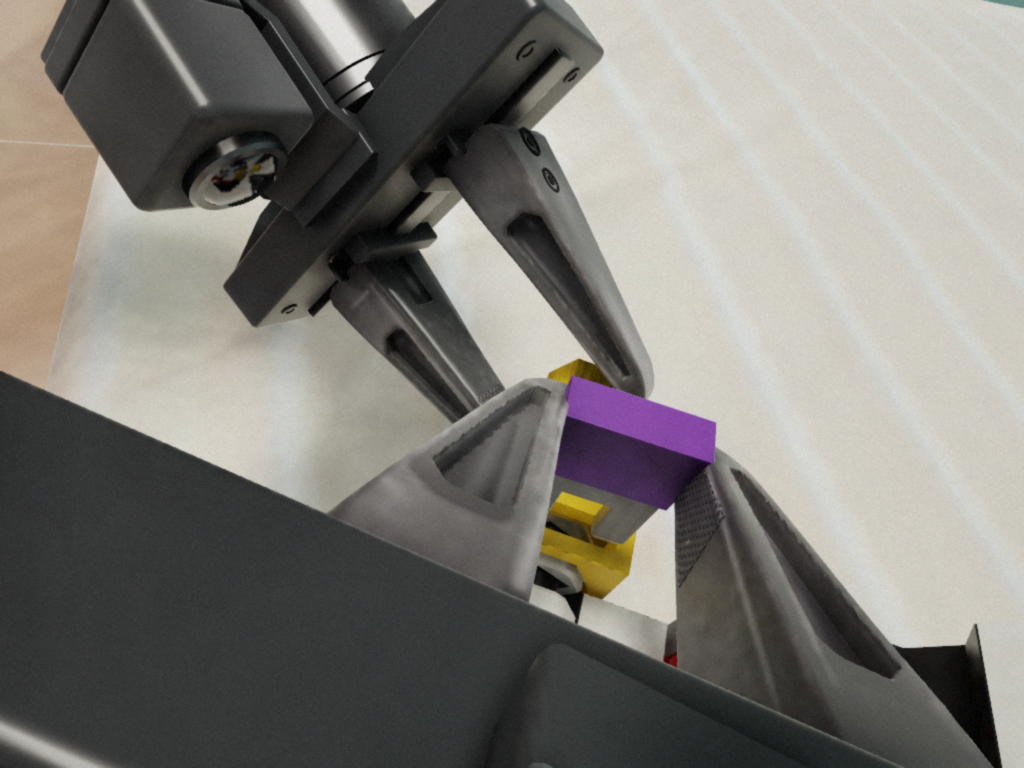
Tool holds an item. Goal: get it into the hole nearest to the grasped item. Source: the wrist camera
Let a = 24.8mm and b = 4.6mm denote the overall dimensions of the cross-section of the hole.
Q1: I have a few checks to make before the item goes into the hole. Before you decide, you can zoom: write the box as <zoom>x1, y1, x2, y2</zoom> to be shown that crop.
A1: <zoom>440, 370, 740, 670</zoom>
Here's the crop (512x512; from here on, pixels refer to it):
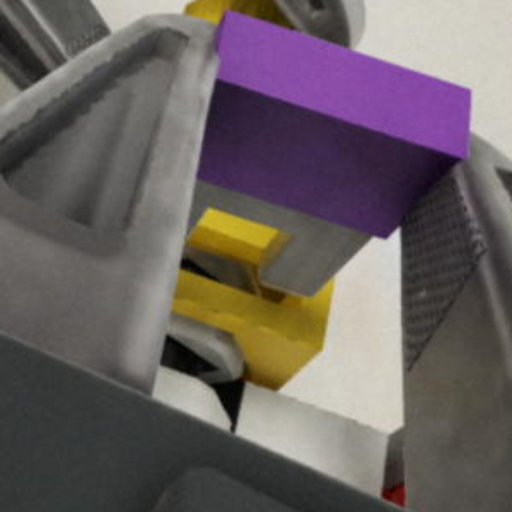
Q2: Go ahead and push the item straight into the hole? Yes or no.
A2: No. Roll the item 2° clockwise, as seen from its rear end. Move the item 2 mm to the right and 3 mm toward the top of the picture. Then push it straight in.
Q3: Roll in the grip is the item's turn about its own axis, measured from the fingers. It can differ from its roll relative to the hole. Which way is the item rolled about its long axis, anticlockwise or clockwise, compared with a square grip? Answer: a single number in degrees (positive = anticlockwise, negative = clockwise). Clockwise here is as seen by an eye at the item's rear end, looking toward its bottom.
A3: 7
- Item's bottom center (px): (212, 262)
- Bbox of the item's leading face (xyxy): [121, 224, 302, 301]
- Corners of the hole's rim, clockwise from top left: (127, 200), (309, 266), (301, 311), (114, 243)
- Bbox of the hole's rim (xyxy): [114, 200, 309, 311]
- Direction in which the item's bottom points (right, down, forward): [-0.21, 0.55, 0.80]
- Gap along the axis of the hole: 5 mm
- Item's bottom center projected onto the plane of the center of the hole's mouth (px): (201, 278)
